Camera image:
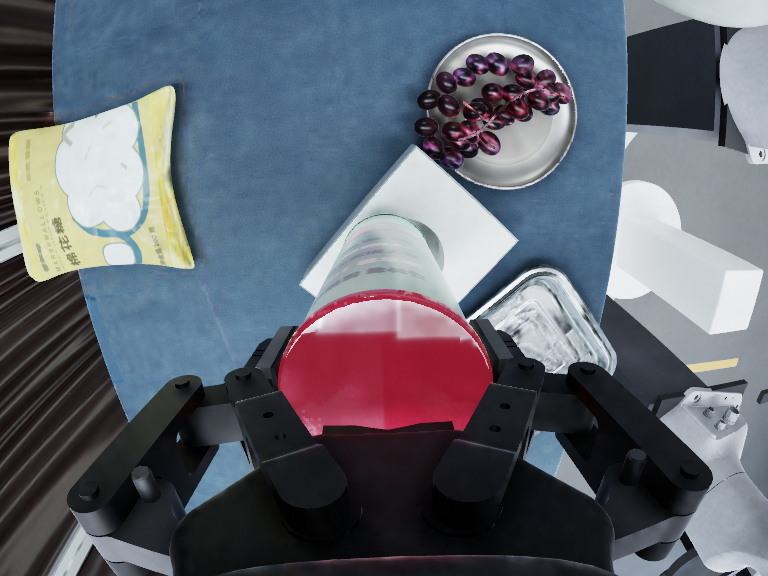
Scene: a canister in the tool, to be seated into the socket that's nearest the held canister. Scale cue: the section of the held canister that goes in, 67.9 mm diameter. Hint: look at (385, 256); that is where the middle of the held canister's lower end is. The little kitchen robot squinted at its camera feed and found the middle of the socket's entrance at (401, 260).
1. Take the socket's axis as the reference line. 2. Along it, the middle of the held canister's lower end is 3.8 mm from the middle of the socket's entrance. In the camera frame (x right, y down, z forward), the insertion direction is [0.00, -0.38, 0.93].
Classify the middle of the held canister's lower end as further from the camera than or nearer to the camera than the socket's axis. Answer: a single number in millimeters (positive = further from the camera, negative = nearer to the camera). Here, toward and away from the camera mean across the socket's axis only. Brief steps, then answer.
Leading end at (385, 256), socket at (401, 260)
Gap along the axis ≈ 3.8 mm
Pushed straight in, it lands at (385, 255)
Its miss has a component of 7.1 px nearer to the camera
Scale that way ≈ 1.2 px/mm
Offset = 7.1 / 1.2 = 5.9 mm
So: -5.9

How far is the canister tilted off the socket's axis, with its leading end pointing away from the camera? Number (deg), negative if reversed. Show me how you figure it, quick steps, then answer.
If it were straight, the canister would be seen about 18° from end-on
It's seen about 13° from end-on
Its rear end leans 18 - 13 = 5° nearer to the camera, so its leading end points further from the camera
So: 5

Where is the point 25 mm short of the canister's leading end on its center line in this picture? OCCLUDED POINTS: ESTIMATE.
(385, 264)

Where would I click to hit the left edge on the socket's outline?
(358, 264)

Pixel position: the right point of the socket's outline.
(444, 257)

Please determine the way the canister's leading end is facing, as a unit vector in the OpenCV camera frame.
[0.00, -0.30, 0.96]

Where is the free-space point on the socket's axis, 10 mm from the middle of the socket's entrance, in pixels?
(402, 264)

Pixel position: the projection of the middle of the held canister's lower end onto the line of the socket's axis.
(401, 262)
